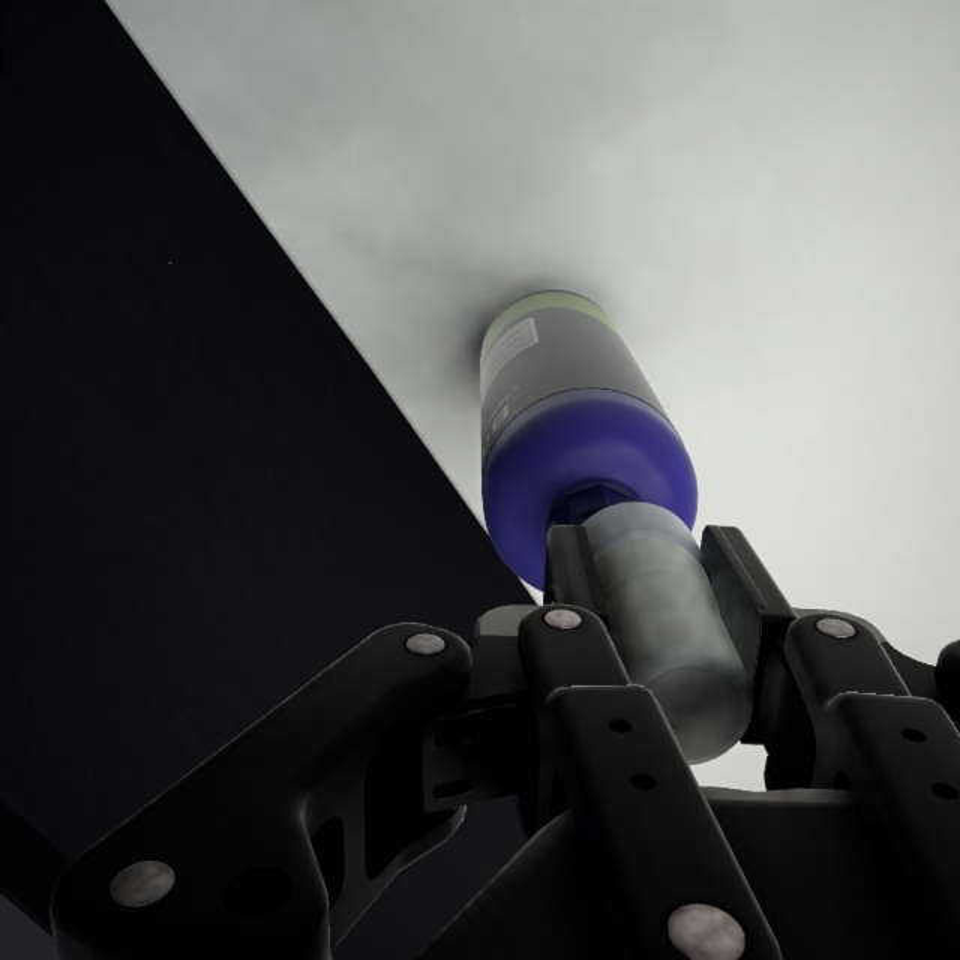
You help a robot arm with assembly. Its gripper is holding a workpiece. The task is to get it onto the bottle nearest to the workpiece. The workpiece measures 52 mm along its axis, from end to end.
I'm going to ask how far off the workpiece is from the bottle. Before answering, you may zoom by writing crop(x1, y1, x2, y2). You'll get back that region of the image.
crop(340, 330, 770, 760)
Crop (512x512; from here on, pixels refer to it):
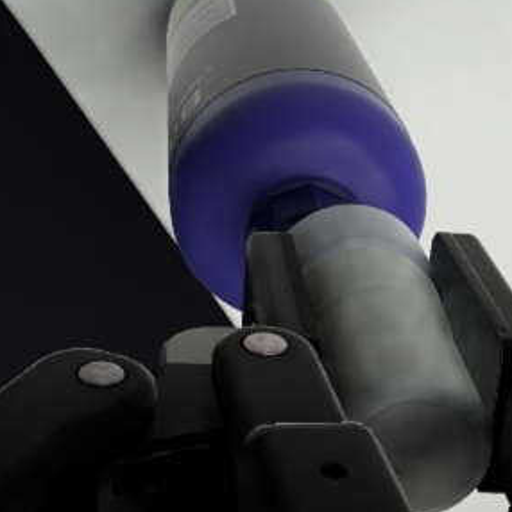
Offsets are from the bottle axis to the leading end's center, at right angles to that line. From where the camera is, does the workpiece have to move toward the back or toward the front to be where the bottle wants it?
back
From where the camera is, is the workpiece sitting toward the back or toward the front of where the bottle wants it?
front
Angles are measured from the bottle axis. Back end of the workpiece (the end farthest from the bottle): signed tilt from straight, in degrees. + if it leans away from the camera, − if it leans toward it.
-3°
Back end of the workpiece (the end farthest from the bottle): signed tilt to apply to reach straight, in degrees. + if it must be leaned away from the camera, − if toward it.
3°
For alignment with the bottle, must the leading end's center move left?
Yes
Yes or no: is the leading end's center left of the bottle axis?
No
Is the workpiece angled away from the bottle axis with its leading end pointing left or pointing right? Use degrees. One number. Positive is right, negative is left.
-1
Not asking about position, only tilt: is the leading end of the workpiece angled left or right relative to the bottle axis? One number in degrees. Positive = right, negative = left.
-1
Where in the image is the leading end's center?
(346, 276)
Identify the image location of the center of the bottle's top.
(313, 259)
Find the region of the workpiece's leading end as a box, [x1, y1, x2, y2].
[267, 203, 425, 347]
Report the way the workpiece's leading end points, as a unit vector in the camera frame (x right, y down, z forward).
[0.00, -0.32, 0.95]
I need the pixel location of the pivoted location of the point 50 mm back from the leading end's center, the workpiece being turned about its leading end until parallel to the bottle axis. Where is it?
(409, 471)
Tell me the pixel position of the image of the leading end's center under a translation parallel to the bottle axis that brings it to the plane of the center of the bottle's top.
(332, 235)
